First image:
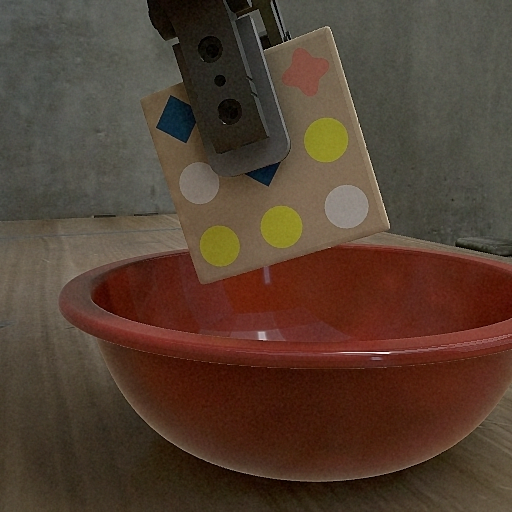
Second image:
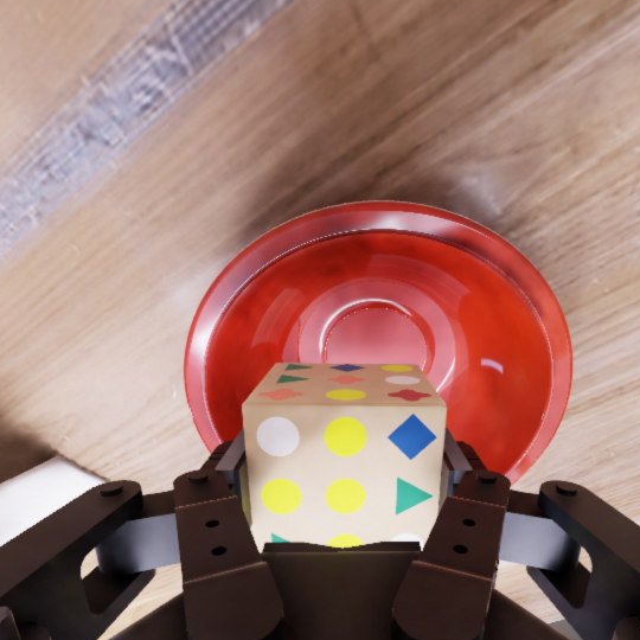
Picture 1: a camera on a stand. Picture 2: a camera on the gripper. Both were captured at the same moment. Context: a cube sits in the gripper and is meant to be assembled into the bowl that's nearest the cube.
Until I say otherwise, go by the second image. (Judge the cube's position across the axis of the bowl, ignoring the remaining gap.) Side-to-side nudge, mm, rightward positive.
13.1 mm
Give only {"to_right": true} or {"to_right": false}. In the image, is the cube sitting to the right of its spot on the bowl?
{"to_right": false}
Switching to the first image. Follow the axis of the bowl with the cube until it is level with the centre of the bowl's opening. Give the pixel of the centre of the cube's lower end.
(303, 283)
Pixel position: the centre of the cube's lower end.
(303, 247)
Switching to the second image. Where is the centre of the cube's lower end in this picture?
(347, 430)
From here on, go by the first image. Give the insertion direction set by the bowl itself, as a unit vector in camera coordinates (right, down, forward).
[0.01, 0.99, 0.17]
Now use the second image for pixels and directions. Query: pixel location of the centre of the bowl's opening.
(378, 412)
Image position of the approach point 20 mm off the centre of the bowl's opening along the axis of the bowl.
(379, 441)
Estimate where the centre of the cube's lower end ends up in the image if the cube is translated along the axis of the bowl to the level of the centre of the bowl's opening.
(348, 413)
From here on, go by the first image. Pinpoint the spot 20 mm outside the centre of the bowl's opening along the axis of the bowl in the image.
(305, 218)
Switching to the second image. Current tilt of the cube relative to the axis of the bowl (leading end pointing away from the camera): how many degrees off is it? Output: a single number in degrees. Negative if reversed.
18
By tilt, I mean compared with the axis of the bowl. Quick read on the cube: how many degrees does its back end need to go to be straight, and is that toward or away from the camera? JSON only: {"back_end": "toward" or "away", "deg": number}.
{"back_end": "away", "deg": 18}
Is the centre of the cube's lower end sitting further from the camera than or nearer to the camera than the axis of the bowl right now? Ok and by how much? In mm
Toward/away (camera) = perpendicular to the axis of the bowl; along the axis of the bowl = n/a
0.6 mm further
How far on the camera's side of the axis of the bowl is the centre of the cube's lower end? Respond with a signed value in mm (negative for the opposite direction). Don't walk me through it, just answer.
-0.6
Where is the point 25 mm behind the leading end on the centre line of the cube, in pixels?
(346, 453)
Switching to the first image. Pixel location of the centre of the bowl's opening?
(305, 275)
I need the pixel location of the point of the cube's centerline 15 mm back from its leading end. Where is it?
(289, 203)
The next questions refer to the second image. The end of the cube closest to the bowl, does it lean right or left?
It leans left.
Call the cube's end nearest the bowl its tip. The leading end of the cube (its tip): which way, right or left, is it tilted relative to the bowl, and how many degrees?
Left, 2°
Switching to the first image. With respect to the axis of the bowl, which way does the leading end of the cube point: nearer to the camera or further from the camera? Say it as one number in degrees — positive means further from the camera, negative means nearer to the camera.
-3
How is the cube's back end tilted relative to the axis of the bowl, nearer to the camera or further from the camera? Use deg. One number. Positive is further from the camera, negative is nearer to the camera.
3
